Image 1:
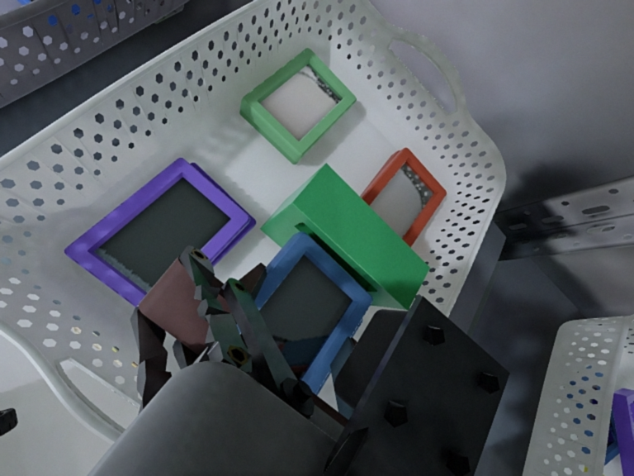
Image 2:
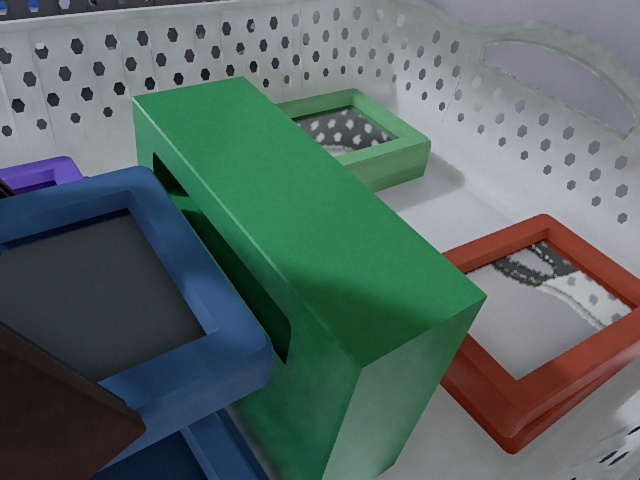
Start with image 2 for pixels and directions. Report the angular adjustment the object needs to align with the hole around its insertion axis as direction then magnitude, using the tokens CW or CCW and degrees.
CCW 1.6

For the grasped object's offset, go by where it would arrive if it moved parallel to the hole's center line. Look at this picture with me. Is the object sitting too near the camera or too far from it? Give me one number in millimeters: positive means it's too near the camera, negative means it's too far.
+1 mm

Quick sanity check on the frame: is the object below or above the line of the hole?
Below

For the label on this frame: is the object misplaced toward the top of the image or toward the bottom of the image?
Bottom
